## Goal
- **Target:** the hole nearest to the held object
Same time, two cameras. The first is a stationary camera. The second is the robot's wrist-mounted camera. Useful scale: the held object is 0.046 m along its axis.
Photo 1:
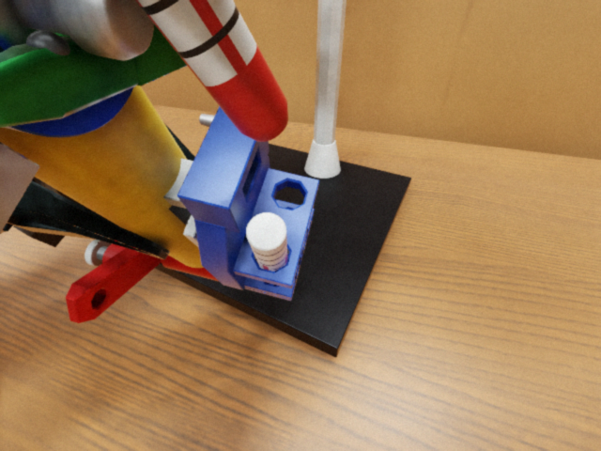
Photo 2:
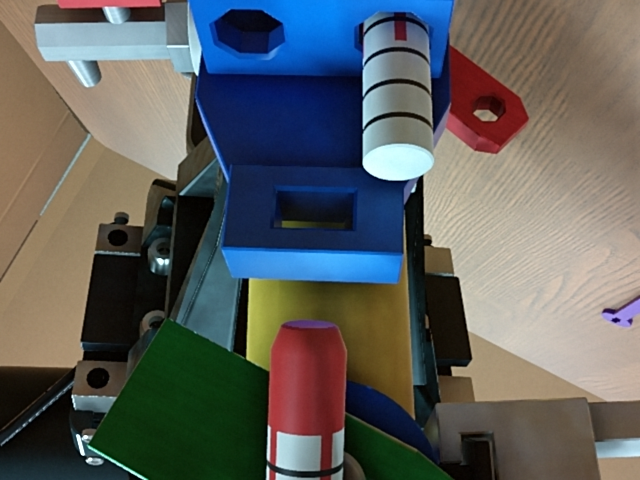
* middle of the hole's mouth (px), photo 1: (289, 194)
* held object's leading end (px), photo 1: (270, 127)
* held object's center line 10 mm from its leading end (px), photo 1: (236, 74)
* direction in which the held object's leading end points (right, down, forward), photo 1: [0.40, 0.45, 0.80]
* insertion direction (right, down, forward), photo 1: [-0.03, 0.37, 0.93]
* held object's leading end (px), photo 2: (309, 324)
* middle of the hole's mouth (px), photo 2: (249, 34)
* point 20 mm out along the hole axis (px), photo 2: (239, 160)
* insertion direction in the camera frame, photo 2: [0.03, -0.92, 0.40]
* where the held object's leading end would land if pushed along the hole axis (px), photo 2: (321, 36)
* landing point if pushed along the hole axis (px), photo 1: (280, 222)
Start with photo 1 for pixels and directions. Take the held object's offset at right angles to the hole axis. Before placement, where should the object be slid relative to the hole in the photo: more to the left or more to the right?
It should be slid more to the right.
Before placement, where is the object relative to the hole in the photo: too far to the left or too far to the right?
It's too far to the left.
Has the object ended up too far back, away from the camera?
No
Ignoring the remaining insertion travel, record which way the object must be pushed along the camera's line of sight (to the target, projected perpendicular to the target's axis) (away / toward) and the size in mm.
Away, 9.4 mm
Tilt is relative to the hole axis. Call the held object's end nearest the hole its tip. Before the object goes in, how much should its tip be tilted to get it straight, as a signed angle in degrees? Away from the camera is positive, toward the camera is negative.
+10°
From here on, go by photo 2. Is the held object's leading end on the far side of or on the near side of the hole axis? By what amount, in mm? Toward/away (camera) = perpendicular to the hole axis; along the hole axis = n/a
near side, 0.8 mm
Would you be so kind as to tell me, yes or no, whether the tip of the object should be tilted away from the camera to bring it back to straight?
Yes
